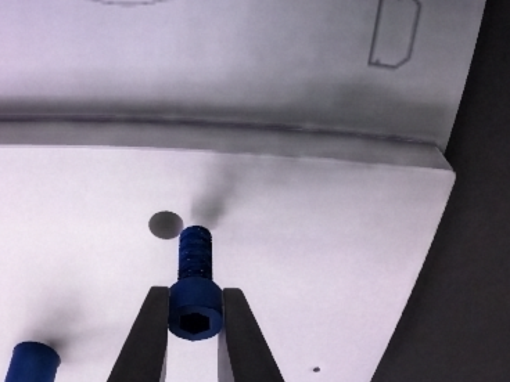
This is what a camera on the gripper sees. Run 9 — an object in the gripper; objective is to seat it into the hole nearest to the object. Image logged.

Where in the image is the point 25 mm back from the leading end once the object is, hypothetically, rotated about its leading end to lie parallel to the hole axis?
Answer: [194, 307]
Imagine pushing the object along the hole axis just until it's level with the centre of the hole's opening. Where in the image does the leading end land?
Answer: [195, 224]
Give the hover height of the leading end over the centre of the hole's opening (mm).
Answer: 4.9 mm
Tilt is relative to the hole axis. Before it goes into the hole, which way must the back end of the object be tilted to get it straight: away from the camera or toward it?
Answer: The back end must be tilted 3.3° toward the camera.
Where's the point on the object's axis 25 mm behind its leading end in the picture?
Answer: [195, 311]
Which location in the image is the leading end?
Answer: [195, 236]
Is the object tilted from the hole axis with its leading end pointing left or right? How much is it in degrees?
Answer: left, 0.4°
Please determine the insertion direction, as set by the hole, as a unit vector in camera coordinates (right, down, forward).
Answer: [0.04, -0.64, 0.77]
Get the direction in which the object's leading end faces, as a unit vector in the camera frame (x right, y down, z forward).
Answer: [0.03, -0.69, 0.73]
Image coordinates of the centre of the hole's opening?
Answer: [166, 225]
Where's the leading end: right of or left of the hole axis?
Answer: right
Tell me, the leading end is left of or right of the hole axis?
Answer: right
